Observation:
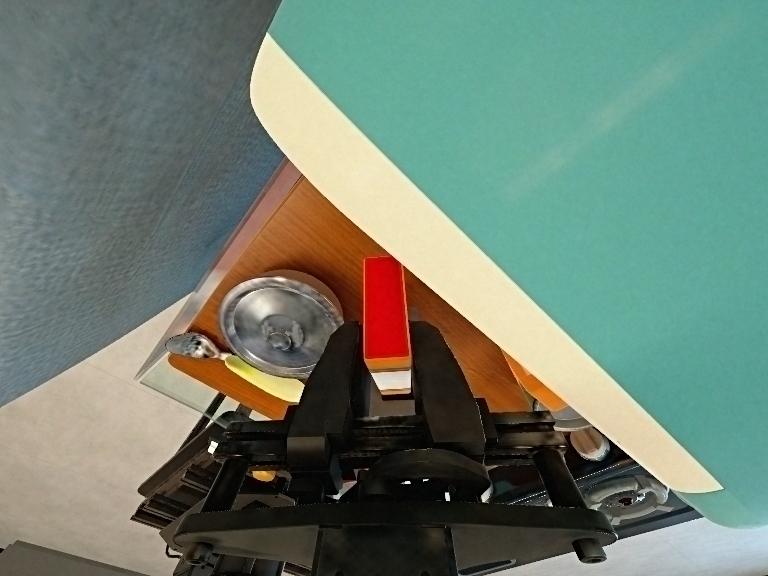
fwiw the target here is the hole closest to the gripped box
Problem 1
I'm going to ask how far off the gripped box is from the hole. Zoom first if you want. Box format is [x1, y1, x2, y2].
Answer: [290, 230, 480, 420]
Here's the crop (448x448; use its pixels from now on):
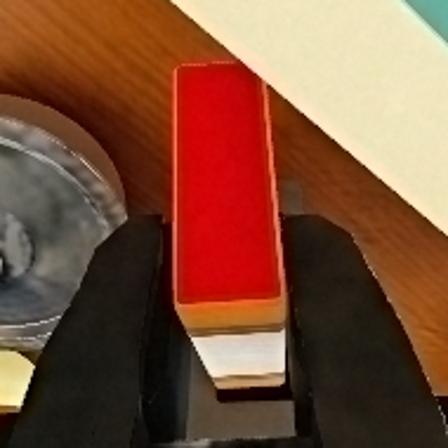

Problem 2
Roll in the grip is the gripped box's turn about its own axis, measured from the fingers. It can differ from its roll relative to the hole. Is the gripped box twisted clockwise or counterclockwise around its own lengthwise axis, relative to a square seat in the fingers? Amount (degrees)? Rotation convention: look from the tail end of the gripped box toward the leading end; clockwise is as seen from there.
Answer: Counterclockwise, 1°

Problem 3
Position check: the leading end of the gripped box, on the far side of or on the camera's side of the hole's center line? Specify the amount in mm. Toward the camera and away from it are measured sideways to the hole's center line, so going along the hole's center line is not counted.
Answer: Far side, 1.7 mm

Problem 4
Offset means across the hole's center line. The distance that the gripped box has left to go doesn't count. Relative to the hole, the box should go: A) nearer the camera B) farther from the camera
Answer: A

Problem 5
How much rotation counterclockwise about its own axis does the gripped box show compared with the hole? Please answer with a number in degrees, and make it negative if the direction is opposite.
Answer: 1

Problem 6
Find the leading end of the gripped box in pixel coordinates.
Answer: (245, 294)

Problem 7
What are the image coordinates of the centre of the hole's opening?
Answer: (252, 300)

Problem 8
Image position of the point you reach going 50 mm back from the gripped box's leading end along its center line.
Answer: (232, 221)

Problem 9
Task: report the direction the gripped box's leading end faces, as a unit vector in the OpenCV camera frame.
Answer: [0.08, 0.52, 0.85]

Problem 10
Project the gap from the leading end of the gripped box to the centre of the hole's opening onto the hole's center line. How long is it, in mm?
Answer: 0.4 mm

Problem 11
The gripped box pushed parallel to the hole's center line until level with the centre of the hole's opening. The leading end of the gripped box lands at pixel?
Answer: (245, 295)

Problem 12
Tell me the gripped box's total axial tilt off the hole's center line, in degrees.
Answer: 1°
